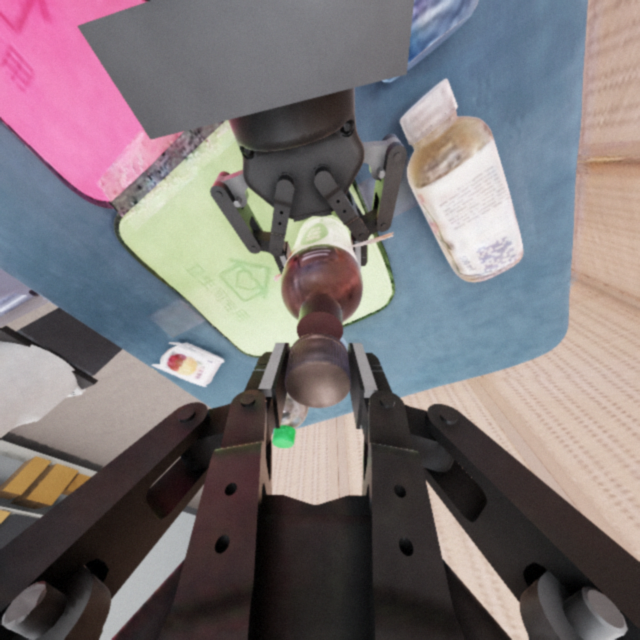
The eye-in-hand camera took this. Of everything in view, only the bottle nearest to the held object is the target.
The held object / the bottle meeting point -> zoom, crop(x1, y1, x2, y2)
crop(240, 300, 390, 450)
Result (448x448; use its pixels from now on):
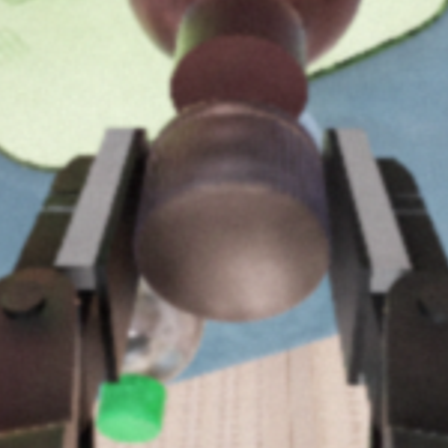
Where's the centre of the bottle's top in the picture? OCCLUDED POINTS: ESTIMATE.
(238, 93)
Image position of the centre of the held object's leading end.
(234, 168)
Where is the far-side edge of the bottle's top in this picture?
(236, 144)
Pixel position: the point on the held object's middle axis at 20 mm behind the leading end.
(232, 247)
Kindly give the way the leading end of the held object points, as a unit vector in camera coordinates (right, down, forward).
[0.01, -0.49, 0.87]
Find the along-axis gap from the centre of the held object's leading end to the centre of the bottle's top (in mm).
13.8 mm
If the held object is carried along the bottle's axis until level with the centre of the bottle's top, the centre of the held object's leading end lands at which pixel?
(236, 119)
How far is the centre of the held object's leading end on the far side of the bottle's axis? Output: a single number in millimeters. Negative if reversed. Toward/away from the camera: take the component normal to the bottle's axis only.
7.0
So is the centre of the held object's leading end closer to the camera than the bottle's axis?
No
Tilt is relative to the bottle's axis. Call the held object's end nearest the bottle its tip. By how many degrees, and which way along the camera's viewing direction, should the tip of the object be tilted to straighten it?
7° toward the camera
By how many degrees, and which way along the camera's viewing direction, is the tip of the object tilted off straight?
7° away from the camera
